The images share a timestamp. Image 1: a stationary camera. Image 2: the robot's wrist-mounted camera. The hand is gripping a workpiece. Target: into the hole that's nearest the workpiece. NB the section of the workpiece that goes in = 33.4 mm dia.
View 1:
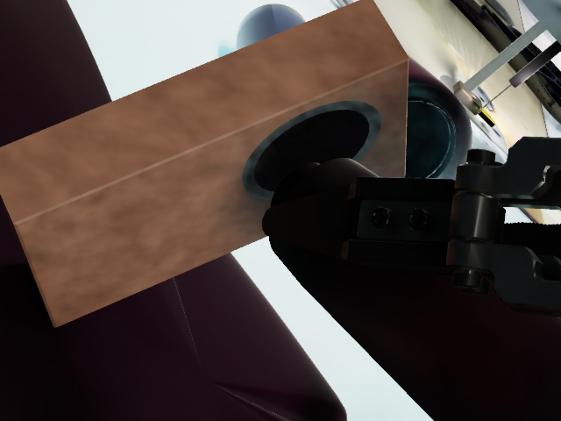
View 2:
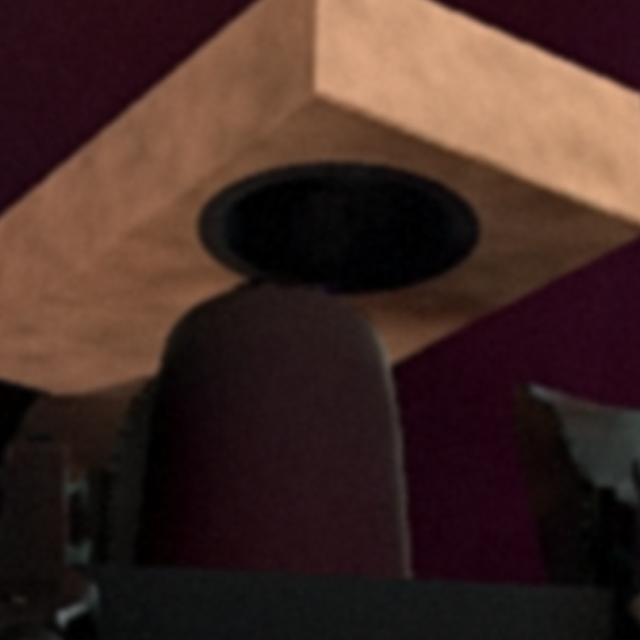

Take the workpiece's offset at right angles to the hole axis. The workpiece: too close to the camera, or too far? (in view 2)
Too far

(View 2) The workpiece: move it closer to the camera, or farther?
Closer

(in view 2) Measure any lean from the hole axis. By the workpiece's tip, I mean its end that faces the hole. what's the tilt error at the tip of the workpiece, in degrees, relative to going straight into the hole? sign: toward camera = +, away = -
-18°

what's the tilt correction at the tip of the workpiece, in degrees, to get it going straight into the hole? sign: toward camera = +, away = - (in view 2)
+18°

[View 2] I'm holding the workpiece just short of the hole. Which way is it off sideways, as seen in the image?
Left.

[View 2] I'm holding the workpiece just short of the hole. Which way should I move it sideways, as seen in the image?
Right.
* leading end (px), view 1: [296, 190]
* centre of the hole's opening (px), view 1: [312, 151]
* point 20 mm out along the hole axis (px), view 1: [344, 209]
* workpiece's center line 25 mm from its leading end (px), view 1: [357, 245]
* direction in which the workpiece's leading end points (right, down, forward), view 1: [-0.61, -0.56, 0.55]
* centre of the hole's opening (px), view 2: [337, 233]
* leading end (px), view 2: [277, 317]
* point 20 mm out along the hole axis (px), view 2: [337, 360]
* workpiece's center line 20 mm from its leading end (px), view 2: [273, 426]
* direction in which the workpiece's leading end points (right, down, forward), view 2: [0.04, -0.62, 0.79]
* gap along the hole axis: 10.9 mm
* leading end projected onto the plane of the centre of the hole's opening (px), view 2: [279, 249]
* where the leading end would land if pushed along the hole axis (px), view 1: [278, 158]

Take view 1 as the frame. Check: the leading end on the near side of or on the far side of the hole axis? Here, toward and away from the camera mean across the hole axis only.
near side

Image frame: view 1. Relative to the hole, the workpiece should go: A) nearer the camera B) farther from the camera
B
